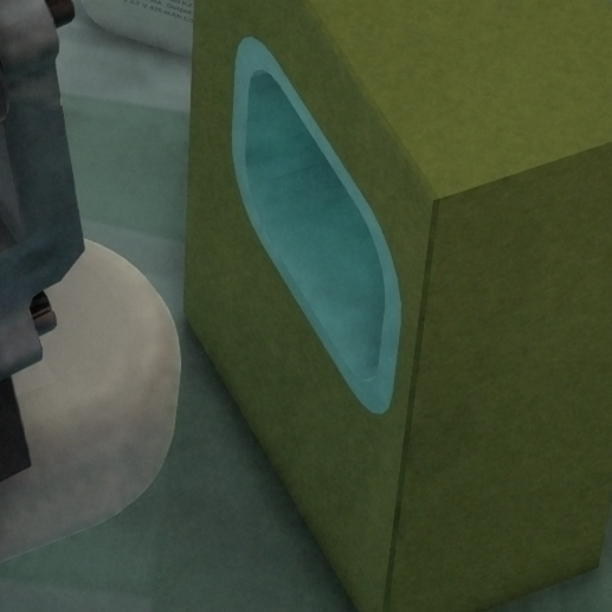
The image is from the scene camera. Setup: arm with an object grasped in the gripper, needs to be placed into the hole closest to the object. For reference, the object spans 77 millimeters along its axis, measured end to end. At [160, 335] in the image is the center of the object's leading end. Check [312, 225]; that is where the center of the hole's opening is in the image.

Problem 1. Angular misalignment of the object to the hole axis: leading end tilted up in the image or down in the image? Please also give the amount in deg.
1° up

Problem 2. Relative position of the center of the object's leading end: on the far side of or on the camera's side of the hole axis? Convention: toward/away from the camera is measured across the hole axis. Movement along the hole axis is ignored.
camera's side

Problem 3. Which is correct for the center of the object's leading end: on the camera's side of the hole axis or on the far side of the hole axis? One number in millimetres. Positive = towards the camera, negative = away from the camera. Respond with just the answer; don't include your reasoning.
28

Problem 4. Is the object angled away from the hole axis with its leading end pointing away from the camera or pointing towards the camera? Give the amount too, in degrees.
5° away

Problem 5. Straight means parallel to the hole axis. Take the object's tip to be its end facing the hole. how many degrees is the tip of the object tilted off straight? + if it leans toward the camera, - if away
-5°

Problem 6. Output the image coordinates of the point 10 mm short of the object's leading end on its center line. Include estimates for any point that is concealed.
[89, 361]

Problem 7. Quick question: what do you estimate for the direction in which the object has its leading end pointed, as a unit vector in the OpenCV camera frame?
[0.84, -0.32, 0.43]

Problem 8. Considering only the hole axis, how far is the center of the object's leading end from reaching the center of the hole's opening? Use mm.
33 mm

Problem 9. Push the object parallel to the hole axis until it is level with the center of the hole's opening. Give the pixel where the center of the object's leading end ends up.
[395, 256]

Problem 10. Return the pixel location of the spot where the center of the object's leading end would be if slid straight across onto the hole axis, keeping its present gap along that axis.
[89, 299]
